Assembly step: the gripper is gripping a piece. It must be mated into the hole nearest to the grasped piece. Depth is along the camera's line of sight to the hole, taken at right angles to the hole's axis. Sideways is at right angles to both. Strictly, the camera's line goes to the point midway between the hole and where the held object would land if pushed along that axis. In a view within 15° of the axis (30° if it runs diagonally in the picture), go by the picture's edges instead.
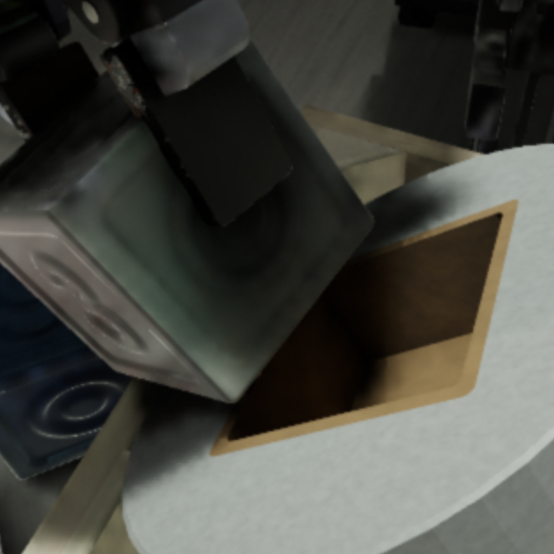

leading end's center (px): (243, 301)
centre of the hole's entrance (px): (369, 322)
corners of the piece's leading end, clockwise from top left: (247, 223), (379, 222), (237, 408), (116, 373)
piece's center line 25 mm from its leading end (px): (176, 224)
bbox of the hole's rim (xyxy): [224, 210, 504, 443]
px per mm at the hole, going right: 4.6
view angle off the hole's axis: 62.9°
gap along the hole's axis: 10.6 mm
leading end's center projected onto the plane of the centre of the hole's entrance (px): (268, 333)
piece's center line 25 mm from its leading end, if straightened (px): (178, 218)
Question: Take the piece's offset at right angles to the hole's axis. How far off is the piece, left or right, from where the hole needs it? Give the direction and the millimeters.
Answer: 20.2 mm left
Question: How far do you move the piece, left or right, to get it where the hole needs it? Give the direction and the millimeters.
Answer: 20.2 mm right
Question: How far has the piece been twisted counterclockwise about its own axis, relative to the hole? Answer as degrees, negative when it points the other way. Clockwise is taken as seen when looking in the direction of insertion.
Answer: -24.6
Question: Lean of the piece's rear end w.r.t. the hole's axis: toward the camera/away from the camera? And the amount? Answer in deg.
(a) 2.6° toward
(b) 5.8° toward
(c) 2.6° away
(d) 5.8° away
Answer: b
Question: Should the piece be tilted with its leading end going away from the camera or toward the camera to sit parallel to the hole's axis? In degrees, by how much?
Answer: 5.8° toward
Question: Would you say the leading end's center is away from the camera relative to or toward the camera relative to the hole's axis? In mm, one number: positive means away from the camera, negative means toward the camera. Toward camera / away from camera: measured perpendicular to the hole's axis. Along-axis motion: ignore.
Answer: 27.5
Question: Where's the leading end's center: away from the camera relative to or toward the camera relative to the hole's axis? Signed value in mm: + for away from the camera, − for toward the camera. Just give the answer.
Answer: 27.5
